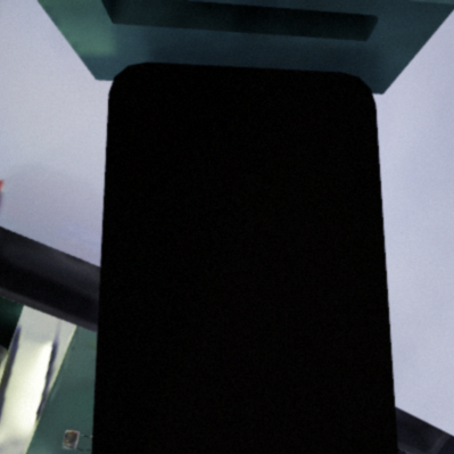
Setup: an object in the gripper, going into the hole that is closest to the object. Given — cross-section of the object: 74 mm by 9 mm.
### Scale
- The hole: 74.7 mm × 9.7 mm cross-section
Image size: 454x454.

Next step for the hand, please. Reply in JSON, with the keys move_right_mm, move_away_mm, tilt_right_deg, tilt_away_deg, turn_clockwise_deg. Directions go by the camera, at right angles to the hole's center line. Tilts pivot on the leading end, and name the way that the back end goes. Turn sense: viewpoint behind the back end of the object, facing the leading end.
{"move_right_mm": -0.4, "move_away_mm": -4.9, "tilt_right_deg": 0, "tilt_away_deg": -1, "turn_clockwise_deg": 0}
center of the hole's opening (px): x=246, y=19
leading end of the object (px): x=247, y=74
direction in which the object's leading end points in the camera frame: [-0.02, -0.99, 0.12]
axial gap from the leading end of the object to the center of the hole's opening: 13 mm
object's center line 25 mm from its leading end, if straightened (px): x=248, y=156
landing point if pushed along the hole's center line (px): x=247, y=33
